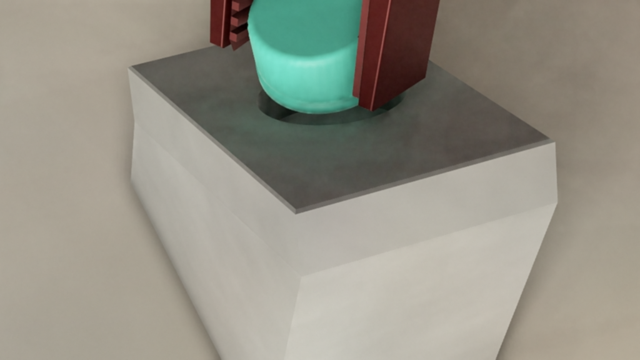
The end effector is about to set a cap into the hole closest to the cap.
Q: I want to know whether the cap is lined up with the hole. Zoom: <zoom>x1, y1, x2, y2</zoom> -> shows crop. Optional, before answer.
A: <zoom>130, 0, 440, 310</zoom>
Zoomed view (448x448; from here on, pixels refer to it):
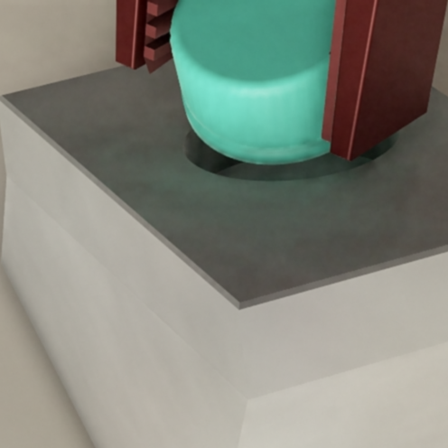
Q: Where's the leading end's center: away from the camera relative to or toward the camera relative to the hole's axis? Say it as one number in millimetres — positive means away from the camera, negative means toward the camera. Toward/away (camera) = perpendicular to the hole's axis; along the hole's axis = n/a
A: -0.5
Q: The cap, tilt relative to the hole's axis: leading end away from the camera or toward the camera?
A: Away
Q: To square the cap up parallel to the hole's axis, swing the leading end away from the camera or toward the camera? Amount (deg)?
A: Toward, 25°
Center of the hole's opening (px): (291, 136)
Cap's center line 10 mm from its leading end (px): (275, 44)
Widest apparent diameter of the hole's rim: 217 px
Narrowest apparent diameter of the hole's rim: 84 px
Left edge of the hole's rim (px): (182, 146)
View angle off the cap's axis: 43°
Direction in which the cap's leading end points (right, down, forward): [0.16, 0.63, 0.76]
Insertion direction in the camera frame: [0.08, 0.90, 0.42]
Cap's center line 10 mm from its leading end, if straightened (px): (280, 28)
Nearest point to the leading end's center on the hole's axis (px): (286, 85)
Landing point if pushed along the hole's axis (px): (290, 138)
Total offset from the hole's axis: 0.5 mm
